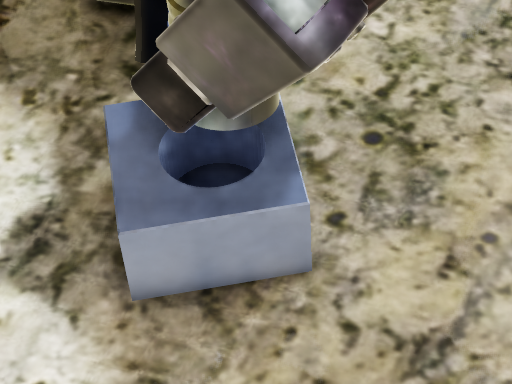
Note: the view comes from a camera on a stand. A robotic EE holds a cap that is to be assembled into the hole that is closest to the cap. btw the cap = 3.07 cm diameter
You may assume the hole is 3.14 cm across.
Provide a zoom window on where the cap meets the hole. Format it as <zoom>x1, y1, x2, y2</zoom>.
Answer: <zoom>100, 0, 360, 260</zoom>
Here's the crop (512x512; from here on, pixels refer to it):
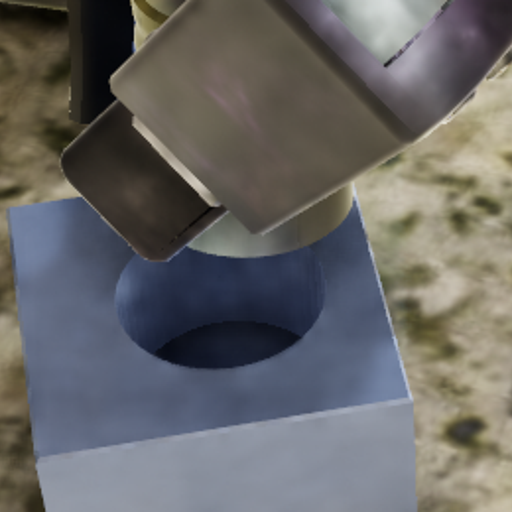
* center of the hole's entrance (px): (220, 291)
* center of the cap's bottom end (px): (250, 195)
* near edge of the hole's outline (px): (228, 368)
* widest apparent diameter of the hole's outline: 213 px
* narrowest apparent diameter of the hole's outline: 149 px
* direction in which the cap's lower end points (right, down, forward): [0.02, 0.77, 0.64]
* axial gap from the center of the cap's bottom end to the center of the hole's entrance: 8 mm
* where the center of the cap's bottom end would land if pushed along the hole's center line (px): (253, 233)
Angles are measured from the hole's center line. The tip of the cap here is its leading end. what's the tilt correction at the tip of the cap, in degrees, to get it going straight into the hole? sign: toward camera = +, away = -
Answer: -7°
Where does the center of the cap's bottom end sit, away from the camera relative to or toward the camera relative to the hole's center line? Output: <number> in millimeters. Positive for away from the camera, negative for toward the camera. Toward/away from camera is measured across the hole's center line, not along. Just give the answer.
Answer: 12
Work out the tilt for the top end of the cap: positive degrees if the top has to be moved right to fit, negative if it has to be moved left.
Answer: -3°
